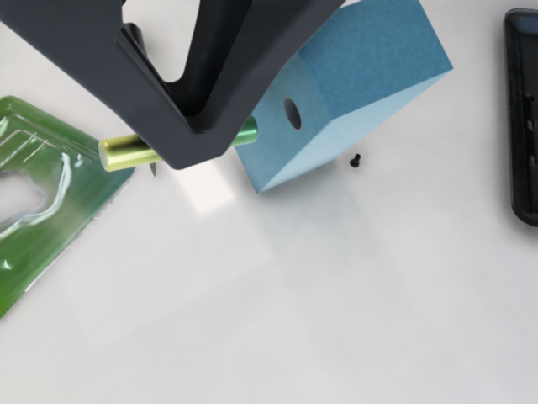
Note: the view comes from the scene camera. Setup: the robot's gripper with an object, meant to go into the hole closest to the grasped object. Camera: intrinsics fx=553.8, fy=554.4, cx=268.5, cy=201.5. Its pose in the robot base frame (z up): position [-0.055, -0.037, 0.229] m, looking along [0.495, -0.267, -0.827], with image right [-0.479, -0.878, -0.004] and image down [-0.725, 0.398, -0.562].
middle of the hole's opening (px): x=292, y=113
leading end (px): x=254, y=127
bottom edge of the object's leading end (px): x=257, y=141
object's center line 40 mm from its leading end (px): x=108, y=155
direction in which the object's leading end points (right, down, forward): [0.86, -0.23, 0.46]
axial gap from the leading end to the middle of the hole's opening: 11.8 mm
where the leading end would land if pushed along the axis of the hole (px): x=291, y=111
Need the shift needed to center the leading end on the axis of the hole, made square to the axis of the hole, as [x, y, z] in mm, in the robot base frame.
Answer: [-0.4, 0.0, -0.4]
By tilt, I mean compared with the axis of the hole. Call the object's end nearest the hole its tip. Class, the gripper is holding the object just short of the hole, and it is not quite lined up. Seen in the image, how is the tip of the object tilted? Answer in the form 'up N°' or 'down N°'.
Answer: down 10°
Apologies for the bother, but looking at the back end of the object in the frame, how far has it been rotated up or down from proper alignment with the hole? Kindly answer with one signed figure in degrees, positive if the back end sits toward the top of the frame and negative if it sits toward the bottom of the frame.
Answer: +10°
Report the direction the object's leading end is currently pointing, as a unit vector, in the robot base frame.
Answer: [-0.02, -0.97, -0.26]
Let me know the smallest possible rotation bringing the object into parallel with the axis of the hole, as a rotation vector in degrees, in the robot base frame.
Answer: [-15, 0, 1]
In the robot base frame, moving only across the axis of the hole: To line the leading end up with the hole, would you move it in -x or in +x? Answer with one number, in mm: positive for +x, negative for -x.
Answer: -0.4
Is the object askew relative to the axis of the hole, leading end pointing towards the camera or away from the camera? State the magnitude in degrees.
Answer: away, 11°
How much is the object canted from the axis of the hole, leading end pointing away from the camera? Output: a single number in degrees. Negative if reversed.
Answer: 11
